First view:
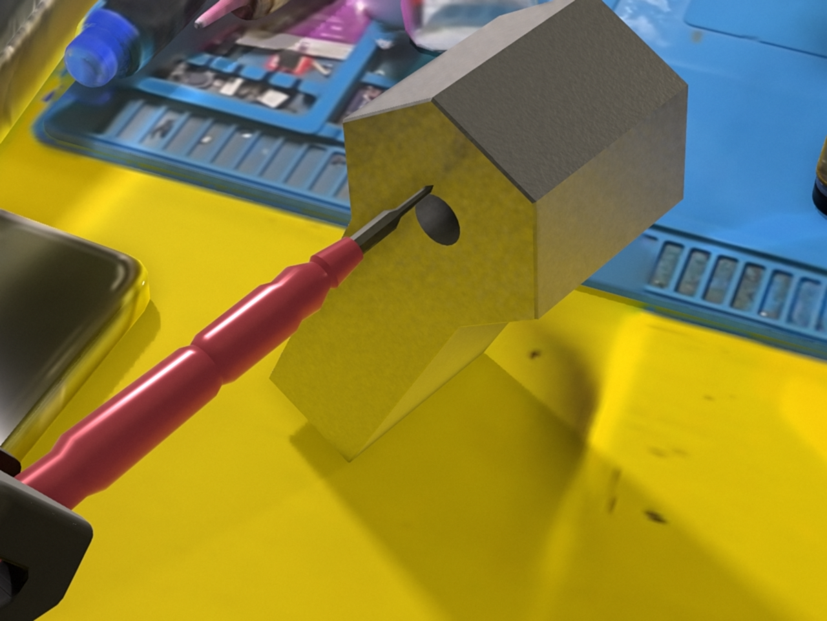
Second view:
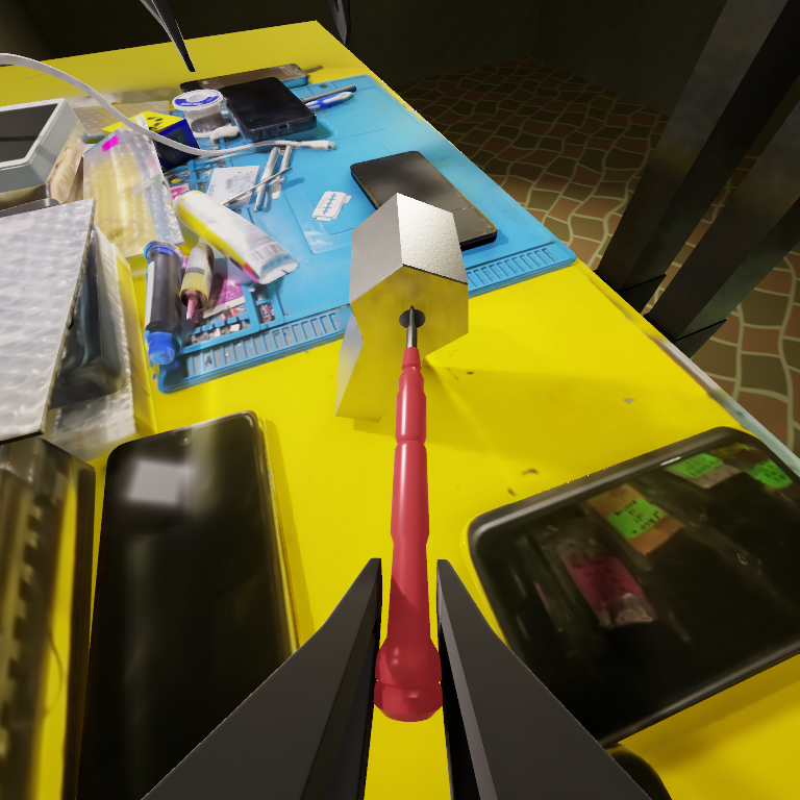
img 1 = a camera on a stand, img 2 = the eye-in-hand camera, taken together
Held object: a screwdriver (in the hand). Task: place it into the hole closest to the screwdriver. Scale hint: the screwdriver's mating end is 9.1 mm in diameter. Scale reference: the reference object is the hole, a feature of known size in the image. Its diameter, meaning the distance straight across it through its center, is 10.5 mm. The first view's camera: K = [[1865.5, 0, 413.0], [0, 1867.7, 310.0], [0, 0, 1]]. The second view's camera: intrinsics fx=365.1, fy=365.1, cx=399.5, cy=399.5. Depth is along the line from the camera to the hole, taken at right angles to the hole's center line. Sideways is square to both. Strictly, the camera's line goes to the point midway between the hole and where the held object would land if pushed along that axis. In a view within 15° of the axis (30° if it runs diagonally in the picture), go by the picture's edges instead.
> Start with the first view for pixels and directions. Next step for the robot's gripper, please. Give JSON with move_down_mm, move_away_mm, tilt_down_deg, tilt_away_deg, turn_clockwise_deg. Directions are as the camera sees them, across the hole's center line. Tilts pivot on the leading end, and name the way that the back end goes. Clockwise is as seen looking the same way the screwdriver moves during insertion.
{"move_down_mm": 5.4, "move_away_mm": 7.2, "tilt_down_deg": -2, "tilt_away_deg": -10, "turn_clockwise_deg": 0}

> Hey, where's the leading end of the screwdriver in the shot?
[433, 184]

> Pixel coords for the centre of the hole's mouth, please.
[437, 219]

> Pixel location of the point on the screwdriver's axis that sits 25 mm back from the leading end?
[332, 265]

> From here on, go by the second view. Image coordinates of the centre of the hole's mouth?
[412, 319]

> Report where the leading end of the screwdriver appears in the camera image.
[412, 304]

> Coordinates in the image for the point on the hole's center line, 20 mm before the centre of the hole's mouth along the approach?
[415, 358]

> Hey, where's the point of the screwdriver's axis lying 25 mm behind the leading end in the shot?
[411, 363]

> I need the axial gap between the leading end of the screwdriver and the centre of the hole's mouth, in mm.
2 mm

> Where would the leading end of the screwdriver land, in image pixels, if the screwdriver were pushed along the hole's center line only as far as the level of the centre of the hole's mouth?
[411, 301]

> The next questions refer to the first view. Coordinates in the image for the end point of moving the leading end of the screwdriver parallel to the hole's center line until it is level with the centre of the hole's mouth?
[439, 180]
